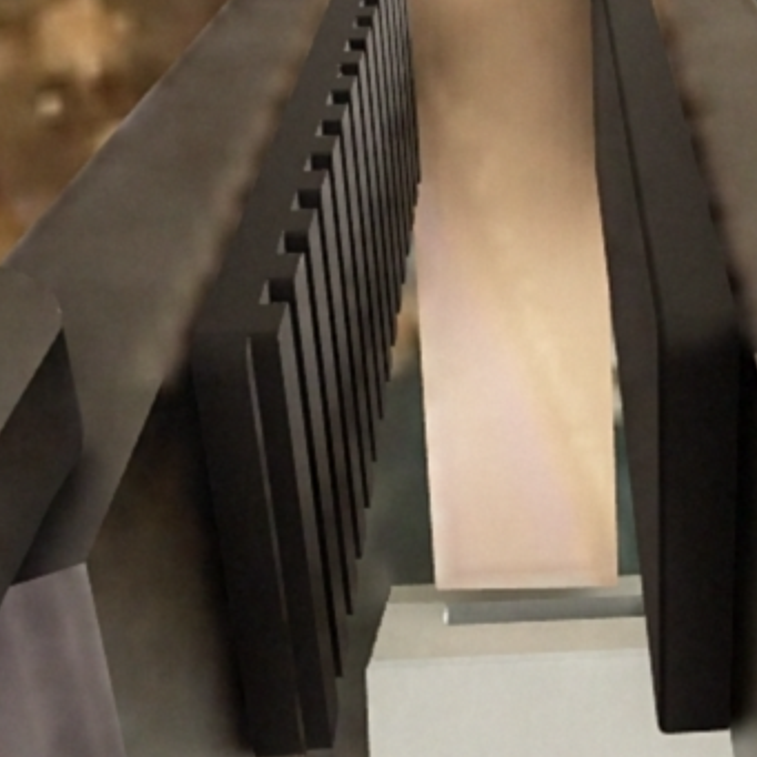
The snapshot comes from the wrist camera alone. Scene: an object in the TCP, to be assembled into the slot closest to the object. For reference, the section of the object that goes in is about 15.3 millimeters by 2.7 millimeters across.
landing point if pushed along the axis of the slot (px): (528, 602)
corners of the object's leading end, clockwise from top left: (439, 580), (617, 573), (617, 586), (436, 593)
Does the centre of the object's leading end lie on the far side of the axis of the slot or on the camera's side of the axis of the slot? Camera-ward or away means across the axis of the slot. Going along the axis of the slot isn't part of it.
far side
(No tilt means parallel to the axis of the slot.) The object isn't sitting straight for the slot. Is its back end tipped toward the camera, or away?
Toward
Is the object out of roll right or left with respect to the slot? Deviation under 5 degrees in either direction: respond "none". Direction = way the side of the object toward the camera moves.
none
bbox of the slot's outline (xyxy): [442, 594, 658, 626]
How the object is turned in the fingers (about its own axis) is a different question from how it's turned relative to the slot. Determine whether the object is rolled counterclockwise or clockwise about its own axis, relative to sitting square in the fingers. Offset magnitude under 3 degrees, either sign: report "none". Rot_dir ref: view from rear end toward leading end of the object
none
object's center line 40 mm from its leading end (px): (509, 109)
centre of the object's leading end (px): (527, 583)
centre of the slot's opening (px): (550, 609)
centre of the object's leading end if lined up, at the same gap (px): (550, 590)
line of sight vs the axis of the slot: 69 degrees
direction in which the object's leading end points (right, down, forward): [0.02, 0.98, 0.17]
